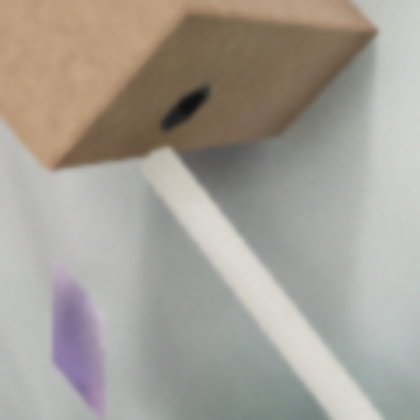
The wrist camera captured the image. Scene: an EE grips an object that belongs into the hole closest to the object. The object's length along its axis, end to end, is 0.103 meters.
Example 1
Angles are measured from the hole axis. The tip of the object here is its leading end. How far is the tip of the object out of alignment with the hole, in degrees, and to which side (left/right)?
3 degrees, right

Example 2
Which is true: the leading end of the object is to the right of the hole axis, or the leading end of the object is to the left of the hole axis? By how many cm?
0.58 cm left

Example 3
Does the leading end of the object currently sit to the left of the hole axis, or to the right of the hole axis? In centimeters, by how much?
0.58 cm left

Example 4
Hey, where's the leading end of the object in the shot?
(155, 158)

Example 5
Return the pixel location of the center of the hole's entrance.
(185, 108)

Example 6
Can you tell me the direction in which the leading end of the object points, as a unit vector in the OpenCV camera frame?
[-0.60, -0.76, 0.25]

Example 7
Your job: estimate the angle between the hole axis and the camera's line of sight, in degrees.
74

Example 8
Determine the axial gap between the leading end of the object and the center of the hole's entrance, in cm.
0.17

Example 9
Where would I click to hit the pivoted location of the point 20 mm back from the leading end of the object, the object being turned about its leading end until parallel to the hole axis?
(283, 303)

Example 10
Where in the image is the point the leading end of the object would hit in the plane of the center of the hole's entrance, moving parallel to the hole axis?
(144, 146)
